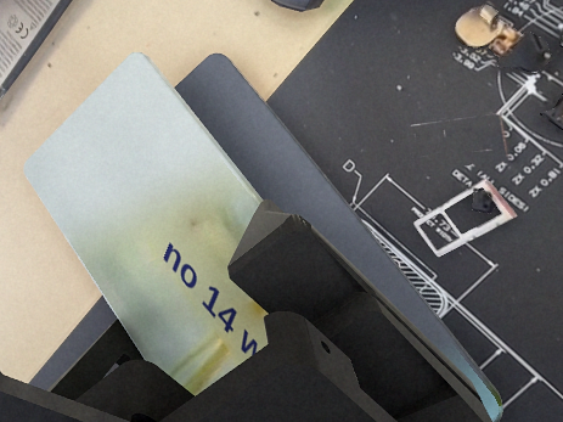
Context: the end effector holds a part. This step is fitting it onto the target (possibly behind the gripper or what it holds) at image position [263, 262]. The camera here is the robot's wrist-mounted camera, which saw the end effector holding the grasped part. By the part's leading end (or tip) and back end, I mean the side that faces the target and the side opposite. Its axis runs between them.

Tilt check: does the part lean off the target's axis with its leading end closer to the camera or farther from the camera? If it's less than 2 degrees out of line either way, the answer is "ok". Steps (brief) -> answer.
If it were straight, the part would be seen about 25° from end-on
It's seen about 24° from end-on
Its back end leans 25 - 24 = 1° closer to the camera, so its leading end points farther from the camera
Final answer: ok
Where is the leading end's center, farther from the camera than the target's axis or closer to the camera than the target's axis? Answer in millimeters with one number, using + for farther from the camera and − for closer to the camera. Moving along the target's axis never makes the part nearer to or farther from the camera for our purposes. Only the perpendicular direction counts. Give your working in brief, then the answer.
Leading end at [205, 277], target at [263, 262]
Gap along the axis ≈ 17.2 mm
Pushed straight on, it lands at [222, 273]
Its miss has a component of 41.7 px farther from the camera
Scale that way ≈ 2.37 px/mm
Offset = 41.7 / 2.37 = 17.6 mm
Final answer: 17.6
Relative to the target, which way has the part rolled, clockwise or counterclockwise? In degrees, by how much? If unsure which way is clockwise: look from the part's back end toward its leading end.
0 degrees
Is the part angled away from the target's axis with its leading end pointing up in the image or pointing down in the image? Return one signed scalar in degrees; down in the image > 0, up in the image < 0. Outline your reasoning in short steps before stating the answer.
Leading end at [205, 277]
10 mm back along its center line: [195, 283]
If it were straight, that would be at [193, 280]
The difference has a component of 3.1 px down in the image
At about 2.91 px/mm, that's 3.1 / 2.91 = 1.1 mm
Its back end leans asin(1.1 / 10) = 6° that way, so its leading end points up in the image
Final answer: -6
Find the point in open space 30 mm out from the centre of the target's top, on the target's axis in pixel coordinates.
[235, 269]
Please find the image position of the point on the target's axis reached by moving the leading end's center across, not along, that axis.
[247, 266]
